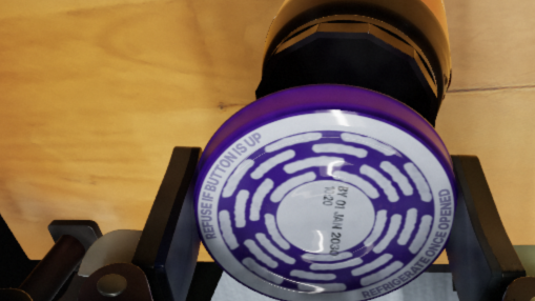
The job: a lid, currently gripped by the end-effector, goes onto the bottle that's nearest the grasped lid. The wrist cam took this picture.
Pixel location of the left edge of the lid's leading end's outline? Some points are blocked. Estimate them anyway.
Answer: [195, 180]
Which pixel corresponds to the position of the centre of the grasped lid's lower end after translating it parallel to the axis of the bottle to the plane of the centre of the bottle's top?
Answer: [343, 117]
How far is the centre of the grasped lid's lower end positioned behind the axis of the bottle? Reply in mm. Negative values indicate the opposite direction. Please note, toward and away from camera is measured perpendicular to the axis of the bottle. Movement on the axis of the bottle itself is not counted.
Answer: 0
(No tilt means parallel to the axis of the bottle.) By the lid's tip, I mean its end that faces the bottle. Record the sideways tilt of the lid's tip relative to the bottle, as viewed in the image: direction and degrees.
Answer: Left, 10°
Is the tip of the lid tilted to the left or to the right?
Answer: The tip is tilted to the left.
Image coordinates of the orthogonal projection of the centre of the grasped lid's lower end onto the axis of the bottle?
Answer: [325, 194]
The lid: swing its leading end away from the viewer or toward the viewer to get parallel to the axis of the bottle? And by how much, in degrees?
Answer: 2 deg toward
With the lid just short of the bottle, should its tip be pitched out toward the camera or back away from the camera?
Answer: Out toward the camera
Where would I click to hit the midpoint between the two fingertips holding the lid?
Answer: [325, 159]
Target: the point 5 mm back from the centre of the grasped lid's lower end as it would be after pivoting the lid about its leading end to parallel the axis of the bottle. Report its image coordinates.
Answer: [321, 209]
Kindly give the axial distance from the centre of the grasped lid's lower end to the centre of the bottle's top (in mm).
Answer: 39
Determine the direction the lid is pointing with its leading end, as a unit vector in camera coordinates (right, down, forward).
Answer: [0.00, -0.53, 0.85]
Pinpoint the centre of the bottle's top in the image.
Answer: [343, 116]
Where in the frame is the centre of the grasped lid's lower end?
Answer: [324, 196]
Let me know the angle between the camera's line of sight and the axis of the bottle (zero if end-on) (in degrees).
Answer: 32
